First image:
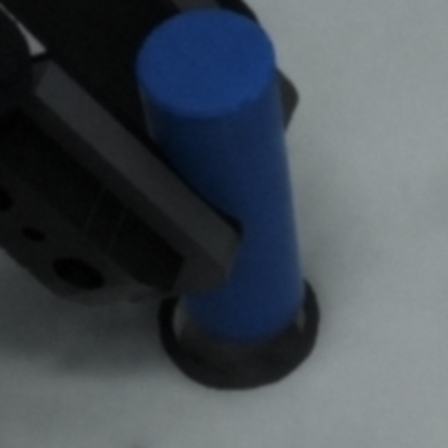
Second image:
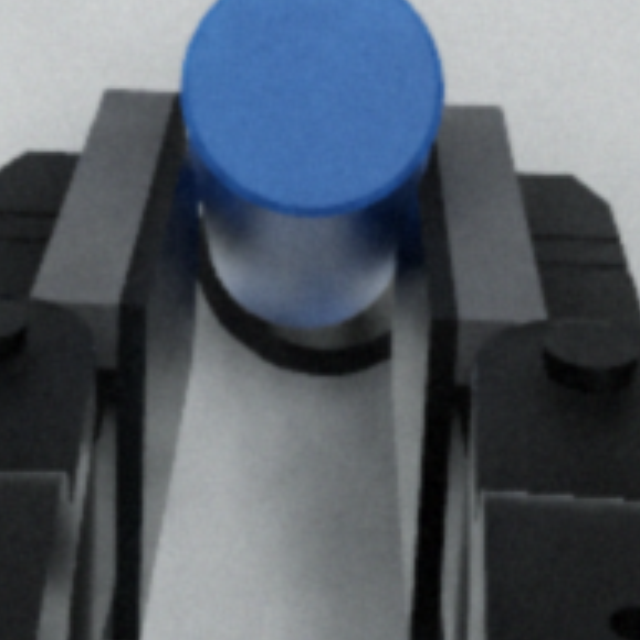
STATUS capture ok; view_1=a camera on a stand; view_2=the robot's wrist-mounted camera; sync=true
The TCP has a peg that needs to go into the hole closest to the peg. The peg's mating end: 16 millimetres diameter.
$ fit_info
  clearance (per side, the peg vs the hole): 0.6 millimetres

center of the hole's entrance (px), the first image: [239, 319]
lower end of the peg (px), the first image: [244, 295]
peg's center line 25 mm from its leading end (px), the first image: [226, 186]
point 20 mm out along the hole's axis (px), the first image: [234, 237]
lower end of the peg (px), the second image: [305, 232]
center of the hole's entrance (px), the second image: [328, 245]
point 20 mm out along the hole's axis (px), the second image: [332, 182]
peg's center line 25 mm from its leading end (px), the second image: [306, 170]
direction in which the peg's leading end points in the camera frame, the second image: [-0.02, 0.31, 0.95]
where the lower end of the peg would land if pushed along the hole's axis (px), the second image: [305, 241]
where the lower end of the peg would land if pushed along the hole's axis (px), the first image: [245, 308]

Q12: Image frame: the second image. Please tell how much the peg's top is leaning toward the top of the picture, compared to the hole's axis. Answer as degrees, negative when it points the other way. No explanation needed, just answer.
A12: -4

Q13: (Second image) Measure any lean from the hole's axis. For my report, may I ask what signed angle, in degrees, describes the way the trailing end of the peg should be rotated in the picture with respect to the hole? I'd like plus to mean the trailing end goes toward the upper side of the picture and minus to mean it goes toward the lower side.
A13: +4°

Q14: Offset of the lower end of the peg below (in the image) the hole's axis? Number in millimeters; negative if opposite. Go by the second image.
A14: -0.3

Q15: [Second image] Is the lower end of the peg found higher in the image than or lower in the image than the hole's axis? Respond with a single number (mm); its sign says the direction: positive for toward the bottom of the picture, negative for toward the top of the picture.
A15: -0.3
